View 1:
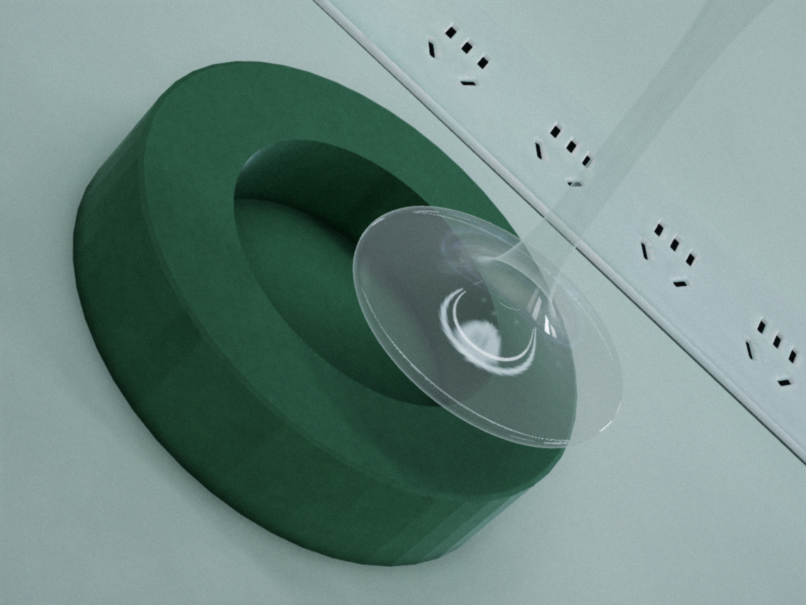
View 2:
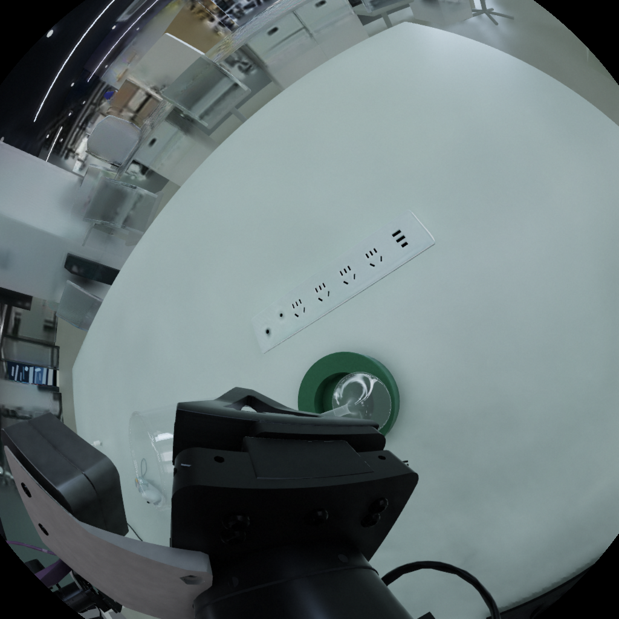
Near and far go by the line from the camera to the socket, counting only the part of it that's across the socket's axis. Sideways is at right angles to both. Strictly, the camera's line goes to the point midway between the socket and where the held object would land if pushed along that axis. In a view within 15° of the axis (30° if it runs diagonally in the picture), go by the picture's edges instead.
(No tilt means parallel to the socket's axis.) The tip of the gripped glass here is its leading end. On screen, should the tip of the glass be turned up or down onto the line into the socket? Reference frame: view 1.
up
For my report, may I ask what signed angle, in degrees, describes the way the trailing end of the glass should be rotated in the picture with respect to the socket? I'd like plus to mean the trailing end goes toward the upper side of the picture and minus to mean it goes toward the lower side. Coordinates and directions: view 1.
-8°
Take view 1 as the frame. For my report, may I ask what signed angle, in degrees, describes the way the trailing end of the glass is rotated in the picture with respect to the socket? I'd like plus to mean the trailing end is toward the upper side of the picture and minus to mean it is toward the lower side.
+8°
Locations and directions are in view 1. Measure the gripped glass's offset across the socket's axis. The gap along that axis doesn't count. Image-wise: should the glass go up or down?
Up
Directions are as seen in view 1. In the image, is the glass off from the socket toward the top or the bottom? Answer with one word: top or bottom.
bottom
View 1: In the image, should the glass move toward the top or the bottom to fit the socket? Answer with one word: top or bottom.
top
